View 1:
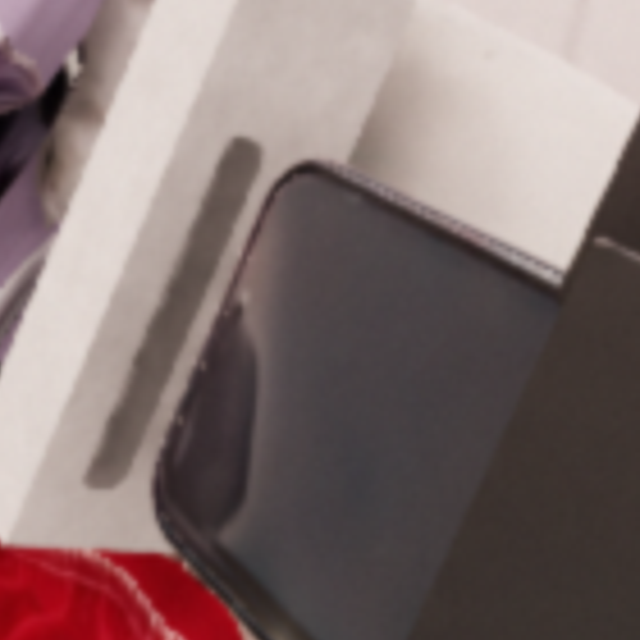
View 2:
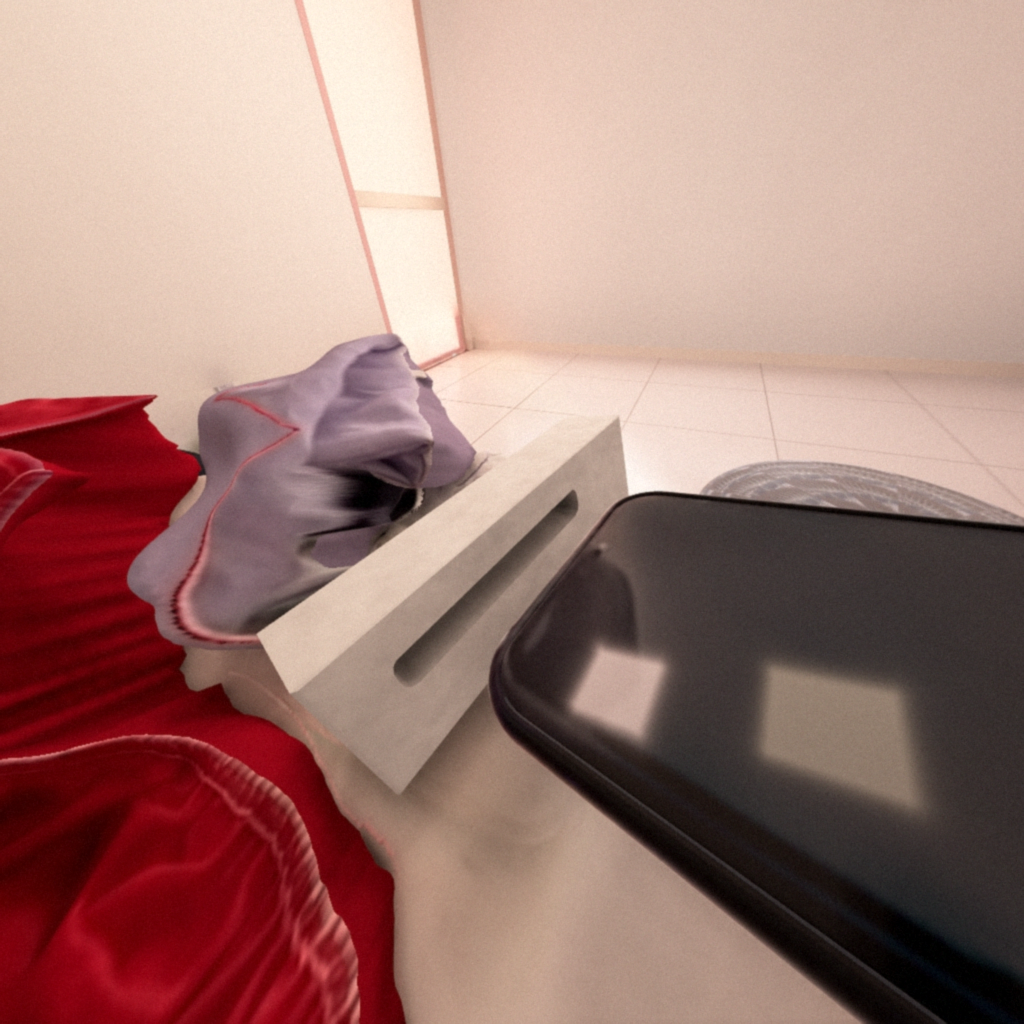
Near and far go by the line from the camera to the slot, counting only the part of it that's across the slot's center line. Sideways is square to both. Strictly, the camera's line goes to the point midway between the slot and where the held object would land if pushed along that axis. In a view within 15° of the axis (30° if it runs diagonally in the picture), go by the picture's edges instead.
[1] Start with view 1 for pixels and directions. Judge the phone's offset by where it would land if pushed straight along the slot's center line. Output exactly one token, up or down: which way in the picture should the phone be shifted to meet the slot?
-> down
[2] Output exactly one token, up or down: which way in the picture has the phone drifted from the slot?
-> up
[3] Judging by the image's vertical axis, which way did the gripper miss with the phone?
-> Up
